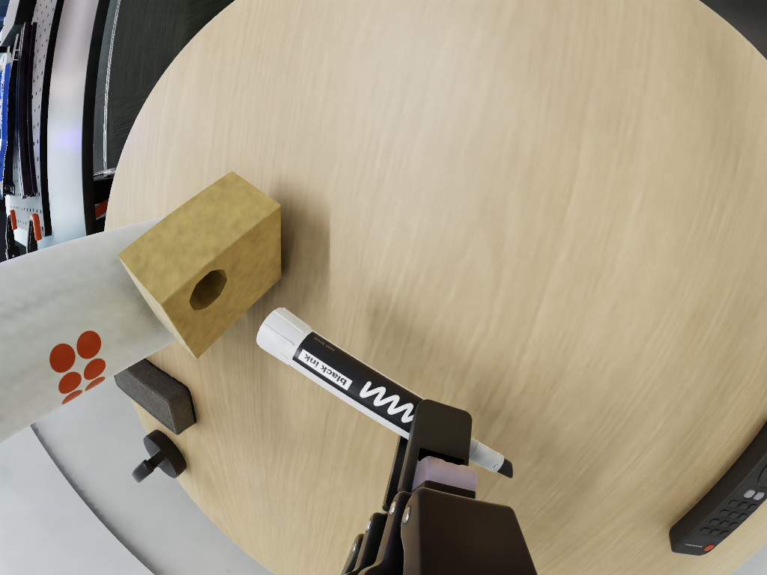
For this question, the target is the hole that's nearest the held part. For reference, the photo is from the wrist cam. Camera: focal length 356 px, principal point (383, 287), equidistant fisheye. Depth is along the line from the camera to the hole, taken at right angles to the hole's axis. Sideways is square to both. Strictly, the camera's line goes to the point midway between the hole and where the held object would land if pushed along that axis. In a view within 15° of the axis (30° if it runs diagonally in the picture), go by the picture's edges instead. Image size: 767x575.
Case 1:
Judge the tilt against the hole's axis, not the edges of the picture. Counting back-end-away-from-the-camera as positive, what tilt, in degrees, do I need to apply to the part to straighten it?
3 degrees
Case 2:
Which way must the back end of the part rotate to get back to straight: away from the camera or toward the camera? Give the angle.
Away from the camera, 3°
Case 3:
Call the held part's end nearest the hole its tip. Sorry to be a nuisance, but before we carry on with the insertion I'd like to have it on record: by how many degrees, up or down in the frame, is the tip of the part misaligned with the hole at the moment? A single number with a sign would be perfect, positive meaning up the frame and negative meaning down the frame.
-5°
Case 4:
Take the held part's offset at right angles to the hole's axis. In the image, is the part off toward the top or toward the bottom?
Top
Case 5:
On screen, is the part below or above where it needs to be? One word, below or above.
above
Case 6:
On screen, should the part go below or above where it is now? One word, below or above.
below
